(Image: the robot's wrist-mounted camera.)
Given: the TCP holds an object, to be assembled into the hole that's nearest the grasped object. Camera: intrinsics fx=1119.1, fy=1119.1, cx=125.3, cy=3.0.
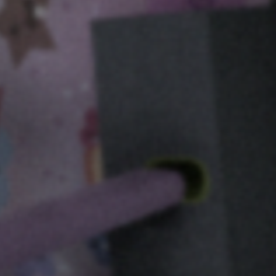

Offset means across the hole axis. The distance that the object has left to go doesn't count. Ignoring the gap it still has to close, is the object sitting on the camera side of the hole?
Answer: No
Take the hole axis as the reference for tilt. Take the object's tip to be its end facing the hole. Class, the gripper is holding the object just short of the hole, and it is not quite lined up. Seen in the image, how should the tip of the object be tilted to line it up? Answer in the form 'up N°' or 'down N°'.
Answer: down 1.7°
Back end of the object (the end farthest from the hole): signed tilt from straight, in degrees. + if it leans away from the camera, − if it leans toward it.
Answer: 2.5°
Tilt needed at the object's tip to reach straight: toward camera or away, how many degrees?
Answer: Away, 2.5°
